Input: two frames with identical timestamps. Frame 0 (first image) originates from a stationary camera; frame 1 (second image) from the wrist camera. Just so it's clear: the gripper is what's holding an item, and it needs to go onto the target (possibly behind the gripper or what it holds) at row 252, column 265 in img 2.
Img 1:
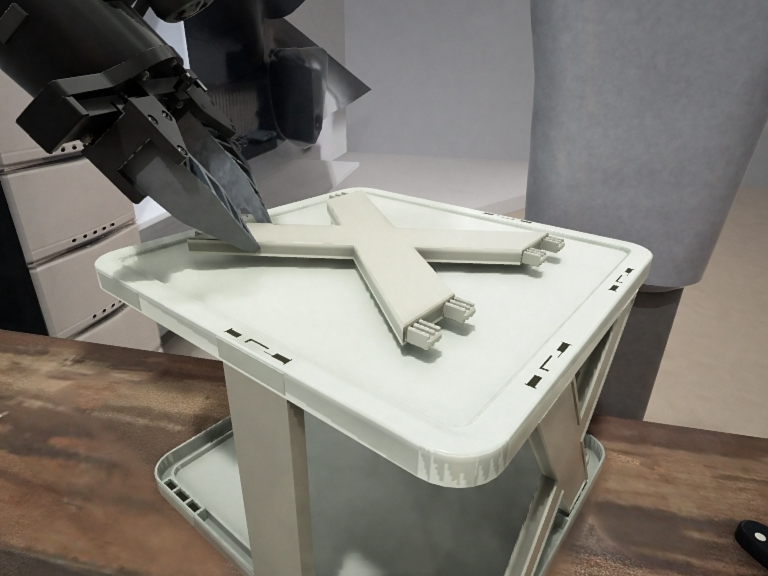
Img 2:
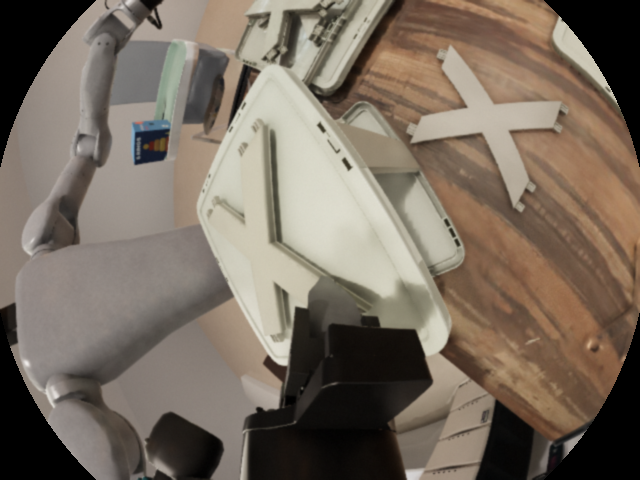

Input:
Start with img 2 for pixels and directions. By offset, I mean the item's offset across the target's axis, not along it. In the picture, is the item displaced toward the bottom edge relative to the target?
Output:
No
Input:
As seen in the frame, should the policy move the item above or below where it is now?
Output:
Below
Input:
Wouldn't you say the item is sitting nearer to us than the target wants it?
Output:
Yes
